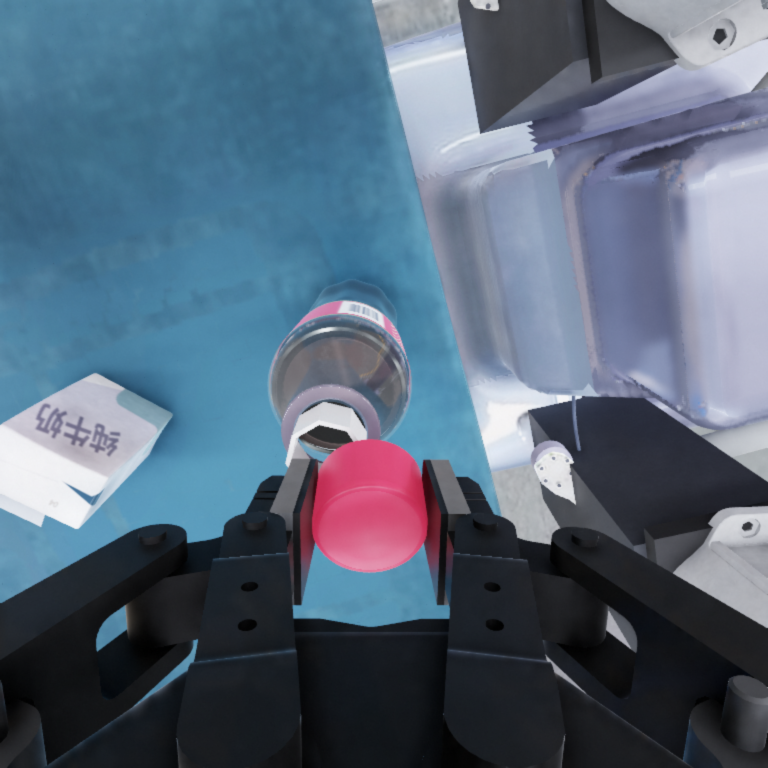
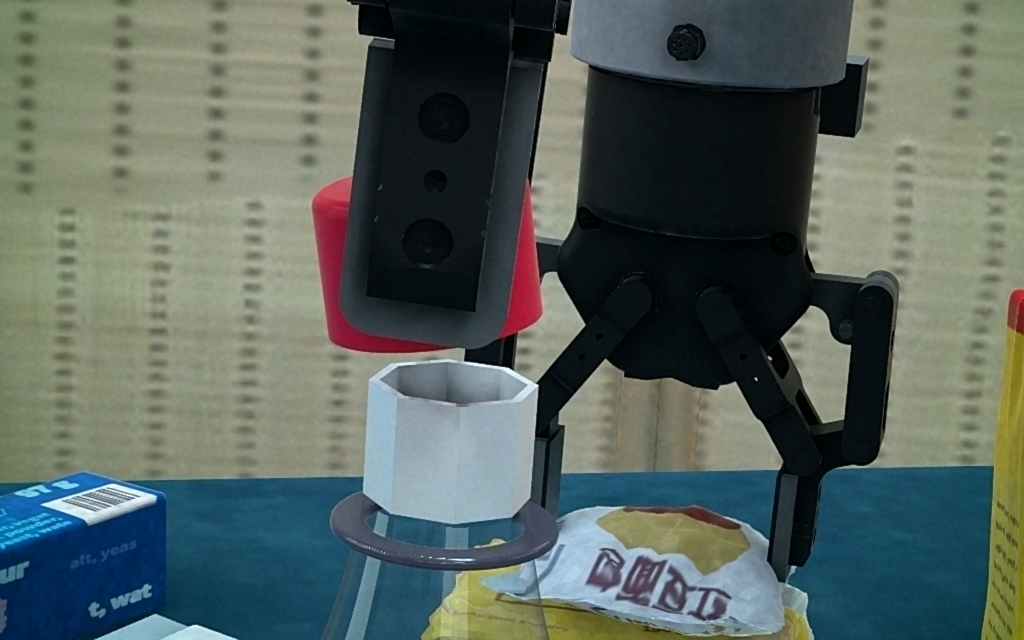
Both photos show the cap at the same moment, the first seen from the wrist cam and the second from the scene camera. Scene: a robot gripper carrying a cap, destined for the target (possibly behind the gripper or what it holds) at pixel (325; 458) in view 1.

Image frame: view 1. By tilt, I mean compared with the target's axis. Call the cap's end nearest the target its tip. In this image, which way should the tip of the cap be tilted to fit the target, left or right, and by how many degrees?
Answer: Right, 1.8 degrees
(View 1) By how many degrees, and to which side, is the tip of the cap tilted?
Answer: 1.8° to the left
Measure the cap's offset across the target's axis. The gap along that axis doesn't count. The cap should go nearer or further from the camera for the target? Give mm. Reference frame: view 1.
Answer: Nearer, 0.9 mm.
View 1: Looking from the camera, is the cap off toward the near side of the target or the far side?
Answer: Far side
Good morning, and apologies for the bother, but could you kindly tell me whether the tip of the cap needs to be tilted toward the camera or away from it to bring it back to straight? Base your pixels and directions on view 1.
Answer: Away
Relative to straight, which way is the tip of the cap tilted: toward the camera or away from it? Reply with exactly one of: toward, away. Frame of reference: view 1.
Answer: toward
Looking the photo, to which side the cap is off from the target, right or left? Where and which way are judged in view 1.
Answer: Right
